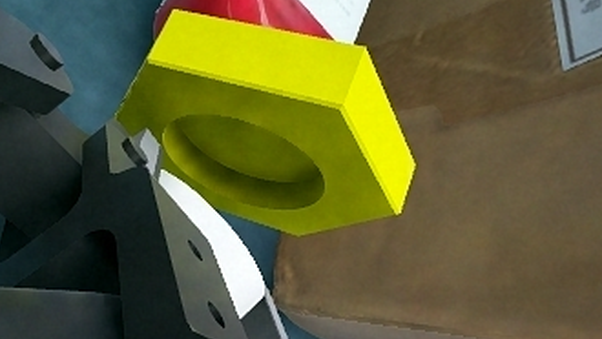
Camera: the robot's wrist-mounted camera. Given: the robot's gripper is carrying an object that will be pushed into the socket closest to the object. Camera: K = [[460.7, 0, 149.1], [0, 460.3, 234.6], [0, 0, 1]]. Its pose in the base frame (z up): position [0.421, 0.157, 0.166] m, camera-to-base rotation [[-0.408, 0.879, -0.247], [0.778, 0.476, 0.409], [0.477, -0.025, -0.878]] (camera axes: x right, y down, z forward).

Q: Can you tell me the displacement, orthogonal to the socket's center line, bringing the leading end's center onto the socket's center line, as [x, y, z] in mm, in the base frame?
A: [0.0, 2.6, 0.7]
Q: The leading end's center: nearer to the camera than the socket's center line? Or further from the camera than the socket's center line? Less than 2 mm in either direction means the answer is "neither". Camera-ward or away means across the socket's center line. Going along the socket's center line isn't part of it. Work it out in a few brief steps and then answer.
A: Leading end at [198, 234], socket at [239, 167]
Gap along the axis ≈ 20.6 mm
Pushed straight in, it lands at [230, 162]
Its miss has a component of 1.4 px nearer to the camera
Scale that way ≈ 1.81 px/mm
Offset = 1.4 / 1.81 = 0.8 mm
So: neither
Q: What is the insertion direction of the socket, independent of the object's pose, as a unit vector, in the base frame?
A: [-1.00, 0.00, 0.00]
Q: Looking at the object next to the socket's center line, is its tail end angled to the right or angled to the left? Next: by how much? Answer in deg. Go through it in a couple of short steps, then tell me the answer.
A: Leading end at [198, 234]
10 mm back along its center line: [168, 262]
If it were straight, that would be at [182, 272]
The difference has a component of 16.9 px to the left
At about 4.29 px/mm, that's 16.9 / 4.29 = 3.9 mm
Its tail end leans asin(3.9 / 10) = 23° that way, so its leading end points to the right
So: 23 deg left
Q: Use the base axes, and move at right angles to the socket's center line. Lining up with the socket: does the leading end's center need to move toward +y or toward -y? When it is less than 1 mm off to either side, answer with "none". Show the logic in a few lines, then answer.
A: Move to the right ≈ 2.5 mm, along [0.00, 0.85, 0.52]
Move further from the camera ≈ 0.8 mm, along [0.00, 0.52, -0.85]
y: 2.5 × 0.85 + 0.8 × 0.52 = 2.5 mm
So: +y
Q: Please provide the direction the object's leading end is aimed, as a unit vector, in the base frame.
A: [-0.92, 0.34, 0.19]
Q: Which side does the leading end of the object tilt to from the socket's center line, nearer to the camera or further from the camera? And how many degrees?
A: 1 deg further
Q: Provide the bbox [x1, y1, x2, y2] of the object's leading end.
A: [140, 166, 265, 299]
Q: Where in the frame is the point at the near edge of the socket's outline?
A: [258, 125]
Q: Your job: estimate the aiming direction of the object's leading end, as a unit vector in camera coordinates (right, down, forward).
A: [0.73, -0.65, 0.20]
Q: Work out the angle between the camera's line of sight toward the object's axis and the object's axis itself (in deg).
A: 74
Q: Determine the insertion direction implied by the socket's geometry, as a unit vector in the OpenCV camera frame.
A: [0.41, -0.88, 0.25]
